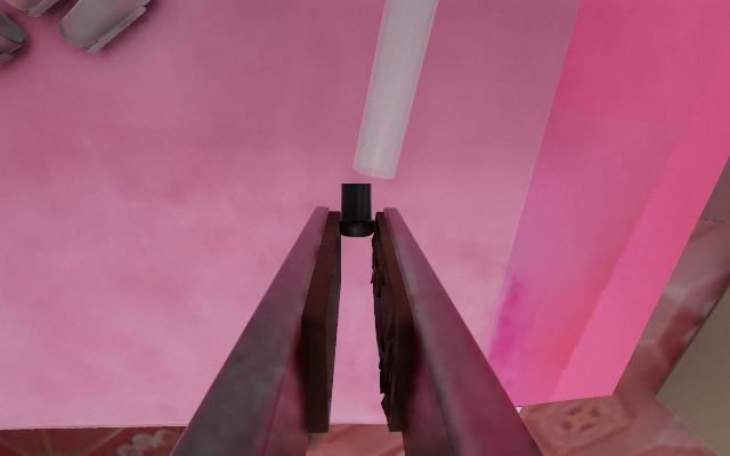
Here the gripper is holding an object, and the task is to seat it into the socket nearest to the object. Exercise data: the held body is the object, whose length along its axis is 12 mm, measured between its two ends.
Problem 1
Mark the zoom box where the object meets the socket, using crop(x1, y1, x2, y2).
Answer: crop(300, 150, 420, 270)
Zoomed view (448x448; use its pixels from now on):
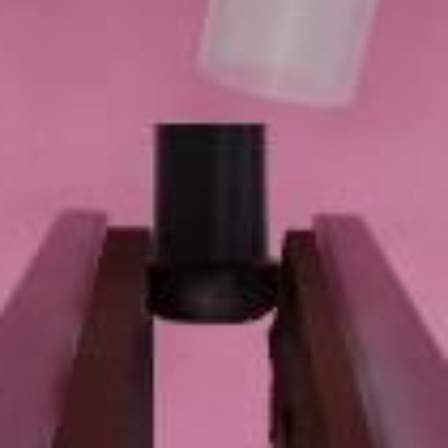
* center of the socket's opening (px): [274, 81]
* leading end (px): [210, 123]
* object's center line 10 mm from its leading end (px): [211, 284]
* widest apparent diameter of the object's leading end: 115 px
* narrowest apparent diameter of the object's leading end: 2 px
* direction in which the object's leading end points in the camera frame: [0.00, -0.99, -0.15]
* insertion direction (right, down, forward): [0.21, -0.90, -0.38]
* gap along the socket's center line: 3.3 mm
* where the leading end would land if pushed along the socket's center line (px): [220, 71]
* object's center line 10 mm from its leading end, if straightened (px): [180, 271]

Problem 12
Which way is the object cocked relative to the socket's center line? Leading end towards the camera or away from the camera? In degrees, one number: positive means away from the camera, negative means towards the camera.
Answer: 13.8

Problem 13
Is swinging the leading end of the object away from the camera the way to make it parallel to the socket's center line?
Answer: no

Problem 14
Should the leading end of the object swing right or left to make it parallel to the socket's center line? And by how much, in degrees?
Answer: 12.4 deg right

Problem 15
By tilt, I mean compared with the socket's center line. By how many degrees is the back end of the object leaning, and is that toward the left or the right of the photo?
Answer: 12.4°, toward the right.

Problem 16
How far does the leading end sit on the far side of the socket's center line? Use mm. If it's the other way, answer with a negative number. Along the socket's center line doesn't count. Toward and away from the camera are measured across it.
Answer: -0.5
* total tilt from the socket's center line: 18.5 deg
